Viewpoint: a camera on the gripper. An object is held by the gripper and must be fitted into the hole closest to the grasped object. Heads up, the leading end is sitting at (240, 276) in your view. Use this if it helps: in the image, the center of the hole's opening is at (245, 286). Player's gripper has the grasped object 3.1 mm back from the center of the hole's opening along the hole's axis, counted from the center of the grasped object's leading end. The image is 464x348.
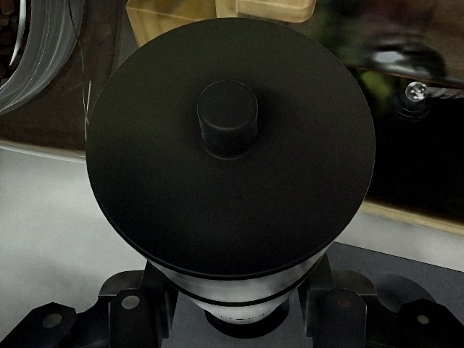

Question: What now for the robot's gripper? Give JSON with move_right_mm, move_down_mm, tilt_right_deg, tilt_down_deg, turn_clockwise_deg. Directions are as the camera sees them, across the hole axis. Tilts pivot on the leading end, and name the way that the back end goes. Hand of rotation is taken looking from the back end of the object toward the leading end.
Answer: {"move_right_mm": 2.1, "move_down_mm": 4.2, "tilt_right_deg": -1, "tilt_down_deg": -6, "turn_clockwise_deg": 0}
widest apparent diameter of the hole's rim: 99 px
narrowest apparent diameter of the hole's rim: 98 px
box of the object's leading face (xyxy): [194, 231, 286, 324]
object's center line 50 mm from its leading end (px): (239, 256)
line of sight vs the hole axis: 13 degrees
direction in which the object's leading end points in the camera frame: [0.03, 0.36, 0.93]
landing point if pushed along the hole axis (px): (240, 277)
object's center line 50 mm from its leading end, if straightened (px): (237, 242)
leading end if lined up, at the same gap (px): (245, 285)
